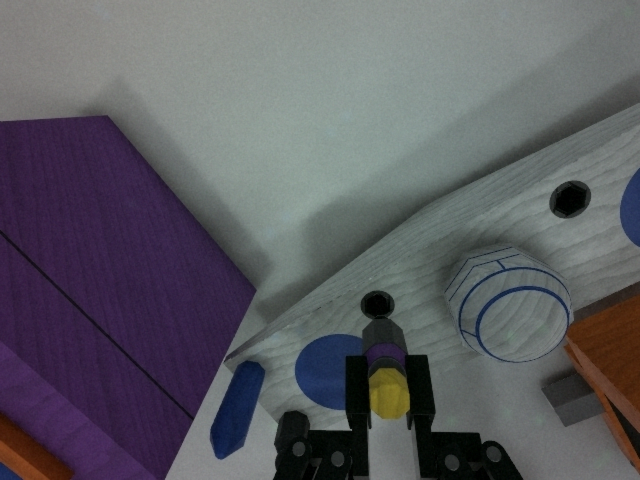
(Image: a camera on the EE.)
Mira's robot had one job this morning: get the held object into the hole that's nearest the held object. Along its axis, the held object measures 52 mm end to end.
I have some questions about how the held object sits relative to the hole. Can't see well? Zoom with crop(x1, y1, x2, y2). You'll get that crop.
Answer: crop(310, 290, 440, 420)
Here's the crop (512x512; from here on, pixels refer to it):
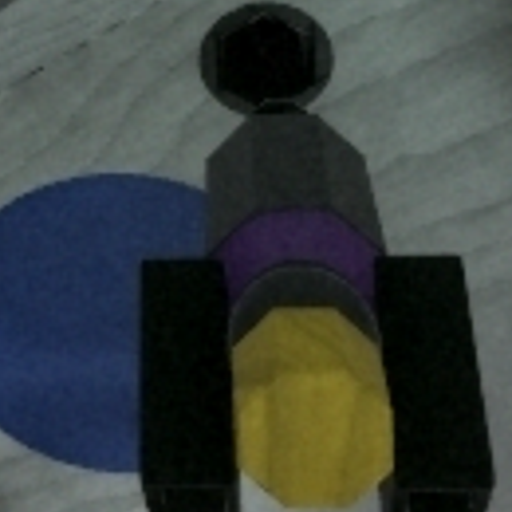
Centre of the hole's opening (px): (265, 60)
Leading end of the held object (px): (279, 126)
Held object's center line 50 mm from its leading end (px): (312, 427)

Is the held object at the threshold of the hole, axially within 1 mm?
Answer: No
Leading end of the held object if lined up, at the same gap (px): (272, 107)
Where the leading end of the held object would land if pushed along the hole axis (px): (272, 78)

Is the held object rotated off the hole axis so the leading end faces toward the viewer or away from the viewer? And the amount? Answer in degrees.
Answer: Away, 10 degrees

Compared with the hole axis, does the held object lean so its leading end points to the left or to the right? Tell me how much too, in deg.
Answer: Right, 1 degree

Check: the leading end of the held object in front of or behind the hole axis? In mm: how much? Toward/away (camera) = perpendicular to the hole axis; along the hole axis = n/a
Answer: Behind, 2.2 mm
